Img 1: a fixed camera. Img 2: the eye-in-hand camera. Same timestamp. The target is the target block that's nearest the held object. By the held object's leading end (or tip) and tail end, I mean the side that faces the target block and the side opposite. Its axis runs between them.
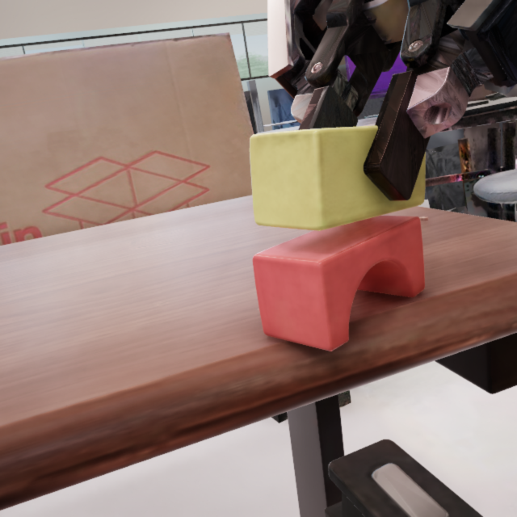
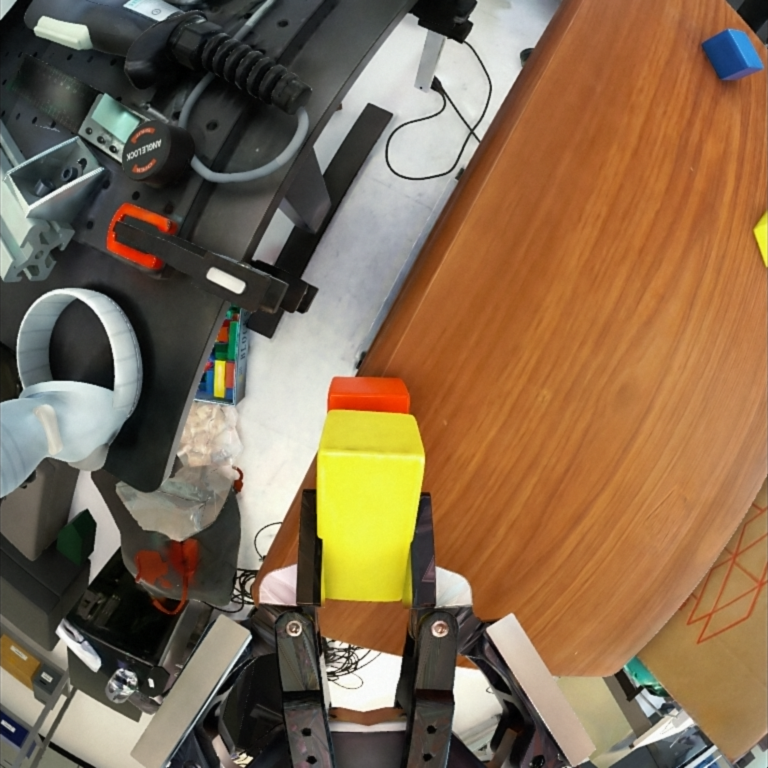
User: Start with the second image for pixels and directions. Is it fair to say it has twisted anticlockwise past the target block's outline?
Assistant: No
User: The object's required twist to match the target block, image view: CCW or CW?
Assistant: CCW
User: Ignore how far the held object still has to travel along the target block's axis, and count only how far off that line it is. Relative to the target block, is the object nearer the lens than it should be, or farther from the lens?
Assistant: Farther
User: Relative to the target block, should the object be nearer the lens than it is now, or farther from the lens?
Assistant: Nearer
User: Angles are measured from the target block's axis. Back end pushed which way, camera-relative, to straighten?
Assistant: Toward the camera.
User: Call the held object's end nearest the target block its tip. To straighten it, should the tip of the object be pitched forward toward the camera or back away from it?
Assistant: The tip should be pitched back away from the camera.
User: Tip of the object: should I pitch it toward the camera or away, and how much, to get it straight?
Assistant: Away, 5°
